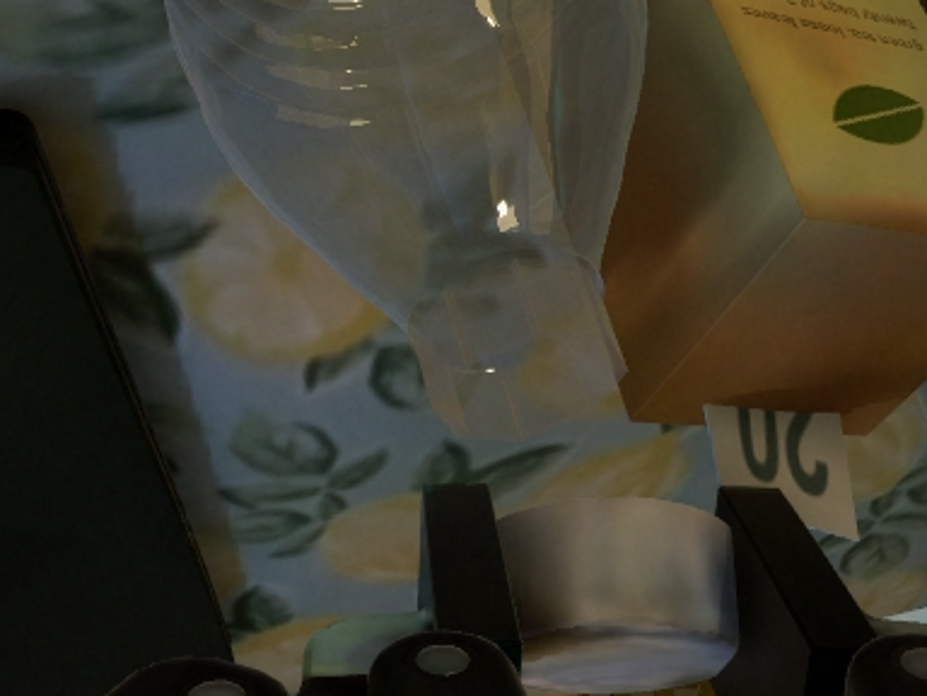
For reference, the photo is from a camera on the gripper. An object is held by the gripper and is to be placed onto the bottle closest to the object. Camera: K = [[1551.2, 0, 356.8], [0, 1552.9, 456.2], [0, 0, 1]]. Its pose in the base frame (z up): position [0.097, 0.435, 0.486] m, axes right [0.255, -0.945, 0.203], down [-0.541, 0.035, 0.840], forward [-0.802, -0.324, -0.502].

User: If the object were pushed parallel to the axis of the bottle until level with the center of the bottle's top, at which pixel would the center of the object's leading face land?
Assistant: [551, 384]
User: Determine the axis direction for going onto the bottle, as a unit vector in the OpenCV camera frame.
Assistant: [-0.20, -0.84, 0.50]
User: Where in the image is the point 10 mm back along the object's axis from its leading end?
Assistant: [606, 628]
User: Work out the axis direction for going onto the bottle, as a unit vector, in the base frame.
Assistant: [0.00, 0.00, -1.00]
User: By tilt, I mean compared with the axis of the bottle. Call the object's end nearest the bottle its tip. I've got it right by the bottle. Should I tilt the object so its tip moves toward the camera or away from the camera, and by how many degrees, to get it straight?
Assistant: Tip away from the camera, 5°
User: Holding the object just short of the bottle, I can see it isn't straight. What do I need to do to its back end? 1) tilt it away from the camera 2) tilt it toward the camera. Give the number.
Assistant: 2
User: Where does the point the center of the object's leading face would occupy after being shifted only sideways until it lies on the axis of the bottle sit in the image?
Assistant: [578, 543]
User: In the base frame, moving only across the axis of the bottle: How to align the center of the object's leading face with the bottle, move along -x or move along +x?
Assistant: -x
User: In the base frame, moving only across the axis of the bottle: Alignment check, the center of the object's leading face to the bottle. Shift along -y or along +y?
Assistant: +y
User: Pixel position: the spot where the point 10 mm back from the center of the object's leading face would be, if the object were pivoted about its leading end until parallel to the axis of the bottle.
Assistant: [628, 621]
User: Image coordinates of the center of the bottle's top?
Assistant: [529, 389]
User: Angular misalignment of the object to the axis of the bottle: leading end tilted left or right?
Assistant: Right
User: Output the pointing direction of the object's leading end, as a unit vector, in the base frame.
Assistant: [0.20, -0.16, -0.97]
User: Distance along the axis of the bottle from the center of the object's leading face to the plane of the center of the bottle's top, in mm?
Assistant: 20.4 mm
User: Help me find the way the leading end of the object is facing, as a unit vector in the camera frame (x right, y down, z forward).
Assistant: [0.01, -0.93, 0.38]
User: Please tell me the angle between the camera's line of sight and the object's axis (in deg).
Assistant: 71 deg
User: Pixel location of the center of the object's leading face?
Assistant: [601, 538]
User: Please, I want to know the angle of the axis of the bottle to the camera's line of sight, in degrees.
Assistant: 59 deg
